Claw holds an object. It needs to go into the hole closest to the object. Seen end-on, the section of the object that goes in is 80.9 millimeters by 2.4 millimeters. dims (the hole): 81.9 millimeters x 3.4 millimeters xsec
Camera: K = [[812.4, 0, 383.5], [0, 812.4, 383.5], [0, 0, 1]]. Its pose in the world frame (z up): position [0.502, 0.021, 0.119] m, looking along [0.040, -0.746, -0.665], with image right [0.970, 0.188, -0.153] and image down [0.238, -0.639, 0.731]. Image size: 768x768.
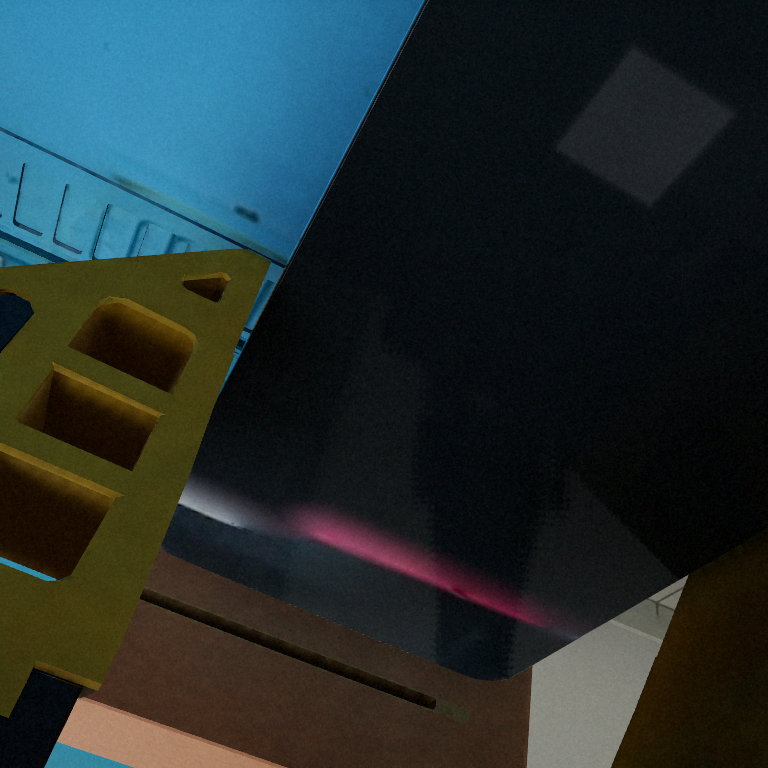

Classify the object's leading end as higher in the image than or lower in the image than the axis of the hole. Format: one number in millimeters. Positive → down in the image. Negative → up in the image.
7.0
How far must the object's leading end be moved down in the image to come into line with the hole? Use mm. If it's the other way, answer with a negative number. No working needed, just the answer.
-7.0
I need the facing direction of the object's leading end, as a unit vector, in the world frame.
[-0.26, -0.97, 0.02]
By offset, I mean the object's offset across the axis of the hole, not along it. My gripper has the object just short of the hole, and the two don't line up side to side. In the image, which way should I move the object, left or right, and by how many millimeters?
Right, 6.9 mm
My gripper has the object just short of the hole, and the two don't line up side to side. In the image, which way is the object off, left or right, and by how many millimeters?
Left, 6.9 mm
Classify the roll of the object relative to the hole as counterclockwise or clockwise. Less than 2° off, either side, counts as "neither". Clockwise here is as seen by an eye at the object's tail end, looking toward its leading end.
neither
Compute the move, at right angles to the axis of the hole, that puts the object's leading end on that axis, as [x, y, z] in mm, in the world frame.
[5.4, -1.4, -8.1]
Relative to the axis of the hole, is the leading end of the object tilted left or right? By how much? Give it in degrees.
Left, 0.1°
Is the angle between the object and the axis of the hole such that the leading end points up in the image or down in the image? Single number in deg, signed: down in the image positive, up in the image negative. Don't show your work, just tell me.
1.2
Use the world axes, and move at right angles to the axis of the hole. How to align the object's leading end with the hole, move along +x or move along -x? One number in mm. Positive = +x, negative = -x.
5.4
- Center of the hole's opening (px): (292, 650)
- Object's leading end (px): (327, 616)
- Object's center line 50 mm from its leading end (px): (446, 501)
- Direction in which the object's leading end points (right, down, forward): [-0.43, 0.57, 0.70]
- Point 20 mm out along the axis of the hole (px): (322, 622)
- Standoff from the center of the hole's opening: 40.1 mm
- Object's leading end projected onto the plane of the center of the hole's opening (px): (263, 675)
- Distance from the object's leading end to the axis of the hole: 9.9 mm
